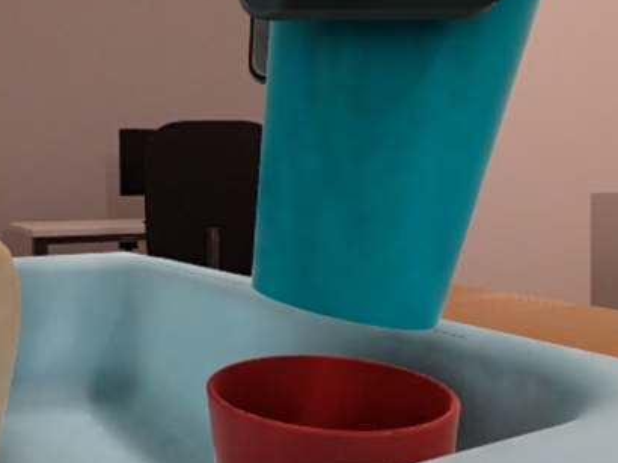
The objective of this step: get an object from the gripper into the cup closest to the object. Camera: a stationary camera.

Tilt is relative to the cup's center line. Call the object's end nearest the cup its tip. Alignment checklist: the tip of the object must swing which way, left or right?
right
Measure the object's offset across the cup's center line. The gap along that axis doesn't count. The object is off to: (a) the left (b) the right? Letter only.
b
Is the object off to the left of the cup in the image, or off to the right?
It's off to the right.
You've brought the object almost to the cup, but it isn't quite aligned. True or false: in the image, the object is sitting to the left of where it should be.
False
